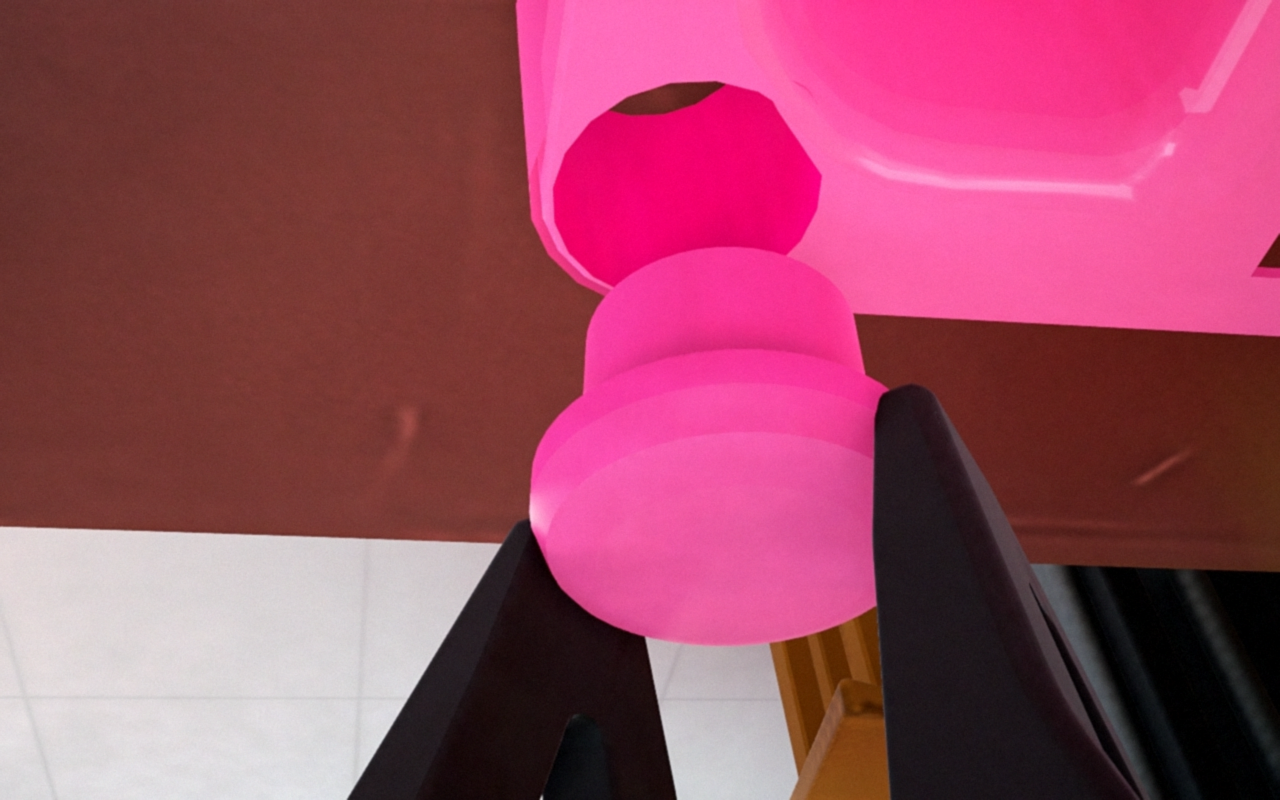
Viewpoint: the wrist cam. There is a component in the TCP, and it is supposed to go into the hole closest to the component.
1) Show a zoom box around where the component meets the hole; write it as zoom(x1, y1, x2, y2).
zoom(380, 0, 1060, 680)
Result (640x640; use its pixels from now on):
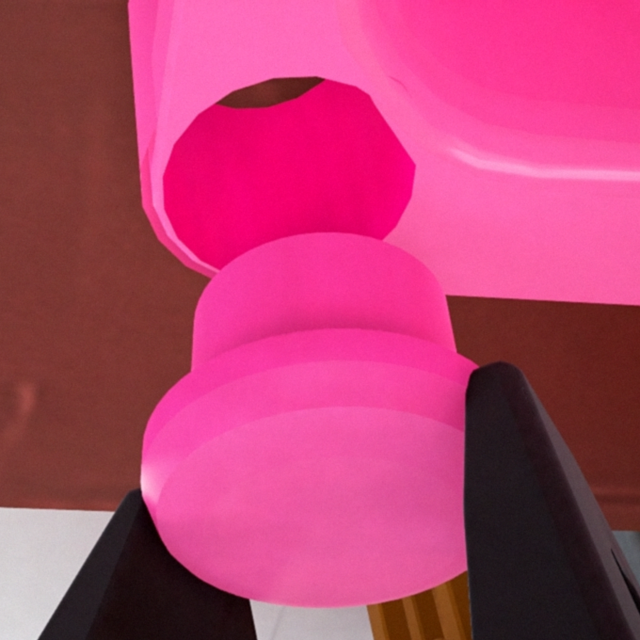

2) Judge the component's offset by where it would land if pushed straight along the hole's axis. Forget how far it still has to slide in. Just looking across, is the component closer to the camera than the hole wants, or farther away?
farther away

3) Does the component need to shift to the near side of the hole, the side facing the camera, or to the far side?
near

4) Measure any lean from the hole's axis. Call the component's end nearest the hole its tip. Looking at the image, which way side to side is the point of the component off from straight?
Right

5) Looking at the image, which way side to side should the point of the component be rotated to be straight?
Left

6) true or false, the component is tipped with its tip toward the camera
true

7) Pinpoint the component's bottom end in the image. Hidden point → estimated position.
(320, 326)

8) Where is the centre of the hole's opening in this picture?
(289, 187)

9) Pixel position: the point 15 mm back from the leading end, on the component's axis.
(330, 465)

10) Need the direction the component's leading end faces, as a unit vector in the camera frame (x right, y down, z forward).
[-0.01, -0.76, 0.65]

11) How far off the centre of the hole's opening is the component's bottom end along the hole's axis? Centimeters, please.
1.58 cm

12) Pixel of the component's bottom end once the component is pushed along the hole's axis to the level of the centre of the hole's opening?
(296, 212)
